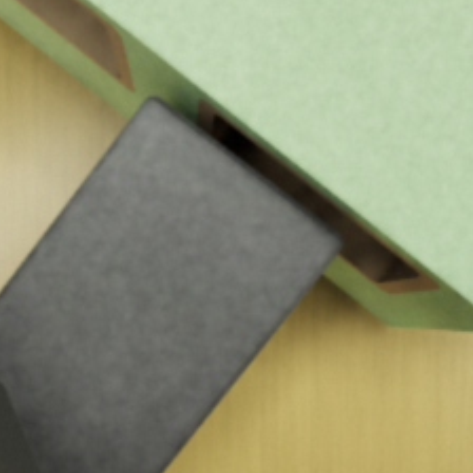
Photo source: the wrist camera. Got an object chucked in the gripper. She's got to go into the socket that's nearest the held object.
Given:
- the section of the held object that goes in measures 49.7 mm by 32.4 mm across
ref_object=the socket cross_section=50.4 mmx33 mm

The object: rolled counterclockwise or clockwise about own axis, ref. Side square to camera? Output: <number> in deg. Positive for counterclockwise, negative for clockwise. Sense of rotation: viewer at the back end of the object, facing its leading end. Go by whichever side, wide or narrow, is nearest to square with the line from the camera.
3
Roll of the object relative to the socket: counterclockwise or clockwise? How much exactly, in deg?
0°
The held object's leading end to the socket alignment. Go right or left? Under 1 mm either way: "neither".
Right
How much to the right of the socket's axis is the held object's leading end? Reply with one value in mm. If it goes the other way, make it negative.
-13.9
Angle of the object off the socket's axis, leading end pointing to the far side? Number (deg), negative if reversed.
1
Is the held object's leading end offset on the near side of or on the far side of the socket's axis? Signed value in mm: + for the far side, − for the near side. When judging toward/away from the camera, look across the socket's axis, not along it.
4.4
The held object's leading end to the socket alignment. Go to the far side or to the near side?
Near side
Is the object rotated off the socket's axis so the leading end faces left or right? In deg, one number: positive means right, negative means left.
-1
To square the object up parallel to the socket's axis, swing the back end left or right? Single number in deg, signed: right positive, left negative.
-1
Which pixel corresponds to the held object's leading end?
(243, 178)
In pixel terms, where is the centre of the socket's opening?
(304, 206)
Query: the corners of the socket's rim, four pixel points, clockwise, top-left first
(214, 111), (423, 276), (376, 283), (209, 150)
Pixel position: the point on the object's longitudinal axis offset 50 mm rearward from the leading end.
(106, 358)
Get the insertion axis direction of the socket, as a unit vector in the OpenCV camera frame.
[0.62, -0.78, -0.09]
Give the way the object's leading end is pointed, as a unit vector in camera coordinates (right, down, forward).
[0.61, -0.79, -0.08]
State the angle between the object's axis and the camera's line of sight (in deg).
78°
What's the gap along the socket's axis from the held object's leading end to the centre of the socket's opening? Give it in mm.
2.5 mm
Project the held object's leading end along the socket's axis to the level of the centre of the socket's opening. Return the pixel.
(250, 169)
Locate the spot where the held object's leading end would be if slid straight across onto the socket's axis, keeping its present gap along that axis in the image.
(296, 215)
